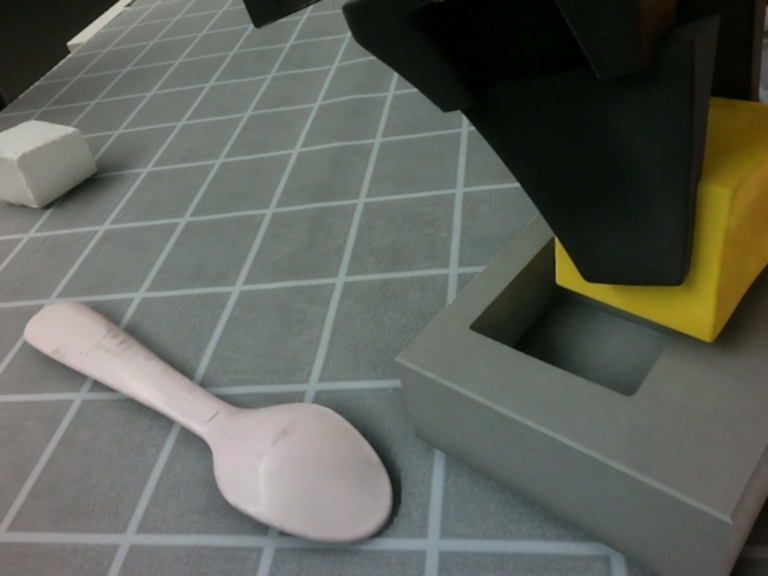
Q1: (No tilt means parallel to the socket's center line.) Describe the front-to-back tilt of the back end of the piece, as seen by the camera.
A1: Leaning away from the camera

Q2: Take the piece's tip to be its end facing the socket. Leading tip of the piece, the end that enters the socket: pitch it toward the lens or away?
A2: Away

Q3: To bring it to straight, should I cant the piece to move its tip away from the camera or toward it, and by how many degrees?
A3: Tip away from the camera, 3.1°

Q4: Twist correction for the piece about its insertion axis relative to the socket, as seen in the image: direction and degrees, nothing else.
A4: counterclockwise 2.8°

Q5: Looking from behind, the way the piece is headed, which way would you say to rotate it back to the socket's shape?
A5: Counterclockwise.

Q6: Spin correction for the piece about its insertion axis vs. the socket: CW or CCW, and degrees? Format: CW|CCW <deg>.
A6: CCW 2.8

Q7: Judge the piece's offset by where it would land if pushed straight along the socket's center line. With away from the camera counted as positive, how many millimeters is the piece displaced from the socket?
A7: 7.5 mm

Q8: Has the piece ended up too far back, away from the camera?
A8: Yes

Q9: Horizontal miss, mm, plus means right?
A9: 16.4 mm

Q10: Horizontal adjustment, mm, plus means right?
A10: -16.4 mm

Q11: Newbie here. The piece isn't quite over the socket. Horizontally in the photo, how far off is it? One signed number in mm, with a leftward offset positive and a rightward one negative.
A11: -16.4 mm

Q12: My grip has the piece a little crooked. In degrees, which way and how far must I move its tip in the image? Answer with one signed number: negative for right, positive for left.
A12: -2.0°

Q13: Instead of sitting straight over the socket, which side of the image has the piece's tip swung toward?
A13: Left

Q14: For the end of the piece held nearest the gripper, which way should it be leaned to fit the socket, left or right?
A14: left
